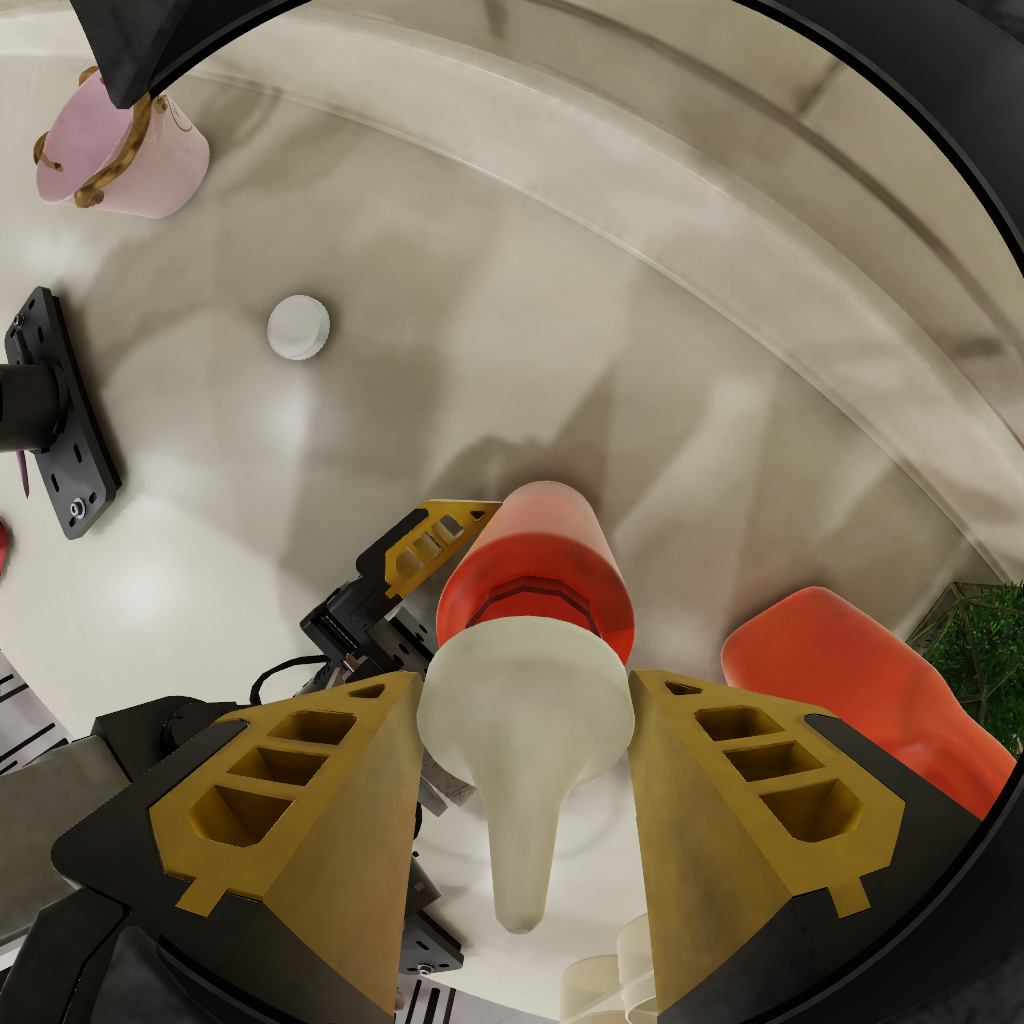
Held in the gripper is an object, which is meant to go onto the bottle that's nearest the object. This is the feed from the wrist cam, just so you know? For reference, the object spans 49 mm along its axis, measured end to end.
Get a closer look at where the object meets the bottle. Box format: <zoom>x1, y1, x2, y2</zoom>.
<zoom>230, 474, 780, 1024</zoom>
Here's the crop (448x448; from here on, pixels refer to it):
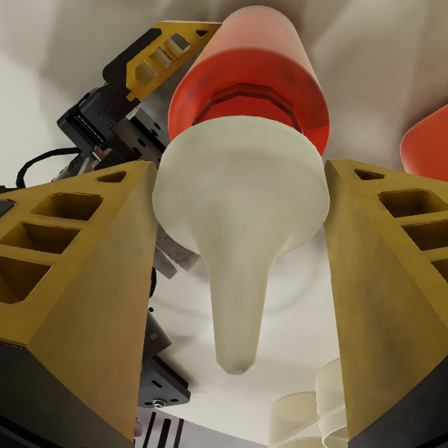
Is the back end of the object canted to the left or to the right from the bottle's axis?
Right
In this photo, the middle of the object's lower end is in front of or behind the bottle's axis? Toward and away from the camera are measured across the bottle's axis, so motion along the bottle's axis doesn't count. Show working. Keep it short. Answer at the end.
Leading end at (241, 177), bottle at (246, 145)
Gap along the axis ≈ 23.4 mm
Pushed straight on, it lands at (246, 139)
Its miss has a component of 5.8 px toward the viewer
Scale that way ≈ 3.03 px/mm
Offset = 5.8 / 3.03 = 1.9 mm
Answer: In front
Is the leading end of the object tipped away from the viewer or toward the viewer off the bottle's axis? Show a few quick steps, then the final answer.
Leading end at (241, 177)
30 mm back along its center line: (238, 281)
If it were straight, that would be at (230, 254)
The difference has a component of 29.7 px away from the viewer
At about 3.77 px/mm, that's 29.7 / 3.77 = 7.9 mm
Its back end leans asin(7.9 / 30) = 15° that way, so its leading end points toward the viewer
Answer: Toward
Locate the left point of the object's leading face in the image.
(159, 169)
